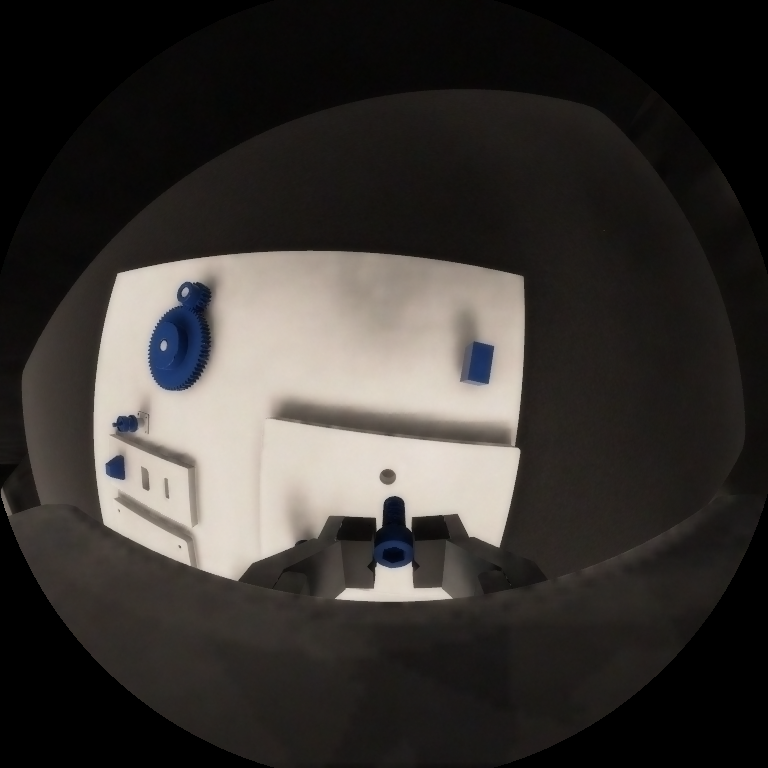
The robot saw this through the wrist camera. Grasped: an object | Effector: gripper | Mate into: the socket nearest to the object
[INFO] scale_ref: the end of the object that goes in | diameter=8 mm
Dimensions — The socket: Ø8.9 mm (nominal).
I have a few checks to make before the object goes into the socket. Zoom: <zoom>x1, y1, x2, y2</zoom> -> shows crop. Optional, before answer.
<zoom>310, 420, 450, 560</zoom>
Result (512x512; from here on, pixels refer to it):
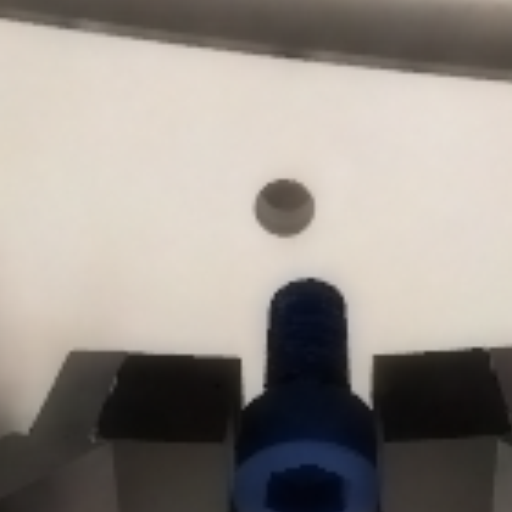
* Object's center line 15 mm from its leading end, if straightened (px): (307, 366)
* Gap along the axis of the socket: 0.047 m
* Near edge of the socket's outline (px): (285, 179)
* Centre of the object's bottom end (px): (307, 306)
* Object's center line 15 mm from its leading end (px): (307, 395)
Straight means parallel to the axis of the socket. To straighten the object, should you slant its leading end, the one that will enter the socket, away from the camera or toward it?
away
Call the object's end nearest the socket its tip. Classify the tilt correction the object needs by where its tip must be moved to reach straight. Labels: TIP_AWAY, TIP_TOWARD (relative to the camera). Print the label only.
TIP_AWAY
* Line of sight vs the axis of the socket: 16.3°
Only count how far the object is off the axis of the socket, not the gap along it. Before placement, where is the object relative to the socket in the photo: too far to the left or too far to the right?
It's too far to the right.
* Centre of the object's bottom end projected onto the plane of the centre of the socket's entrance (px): (308, 191)
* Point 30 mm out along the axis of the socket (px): (278, 275)
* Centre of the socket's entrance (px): (284, 208)
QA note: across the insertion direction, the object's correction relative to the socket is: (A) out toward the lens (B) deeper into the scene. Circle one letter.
B
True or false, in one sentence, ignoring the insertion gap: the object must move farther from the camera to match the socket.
True, it must move farther from the camera.
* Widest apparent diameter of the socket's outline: 60 px
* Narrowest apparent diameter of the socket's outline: 56 px
